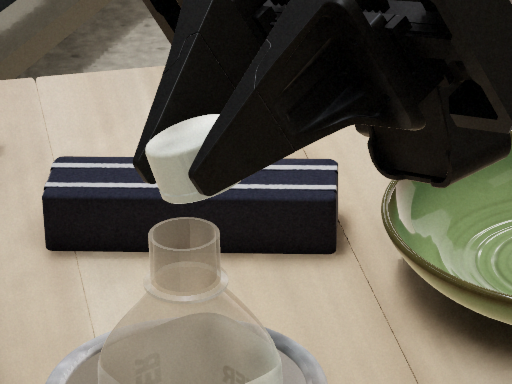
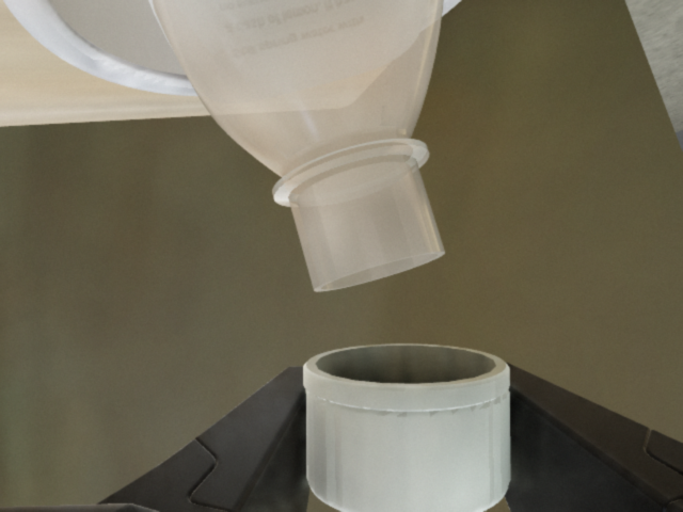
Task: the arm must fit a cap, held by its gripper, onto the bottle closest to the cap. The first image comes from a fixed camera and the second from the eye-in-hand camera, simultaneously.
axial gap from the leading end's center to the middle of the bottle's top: 16 mm
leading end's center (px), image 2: (404, 361)
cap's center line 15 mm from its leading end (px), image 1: (192, 143)
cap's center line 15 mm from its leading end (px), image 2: (405, 454)
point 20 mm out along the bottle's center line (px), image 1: (181, 182)
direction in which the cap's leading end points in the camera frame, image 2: [-0.02, -1.00, -0.03]
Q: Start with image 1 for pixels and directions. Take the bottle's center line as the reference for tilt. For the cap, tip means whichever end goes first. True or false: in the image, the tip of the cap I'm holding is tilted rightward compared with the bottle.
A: True
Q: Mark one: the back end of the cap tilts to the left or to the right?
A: left
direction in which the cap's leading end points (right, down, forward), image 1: [0.32, 0.88, 0.35]
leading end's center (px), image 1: (206, 182)
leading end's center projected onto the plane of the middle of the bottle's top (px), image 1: (207, 223)
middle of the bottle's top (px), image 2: (379, 272)
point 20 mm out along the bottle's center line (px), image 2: (410, 380)
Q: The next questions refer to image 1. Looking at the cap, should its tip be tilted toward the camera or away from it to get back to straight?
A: away
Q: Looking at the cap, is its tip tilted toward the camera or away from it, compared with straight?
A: toward
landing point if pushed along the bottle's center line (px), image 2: (376, 266)
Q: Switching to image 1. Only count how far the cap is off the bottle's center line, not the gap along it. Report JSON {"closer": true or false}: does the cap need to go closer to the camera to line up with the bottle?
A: {"closer": true}
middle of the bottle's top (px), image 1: (183, 233)
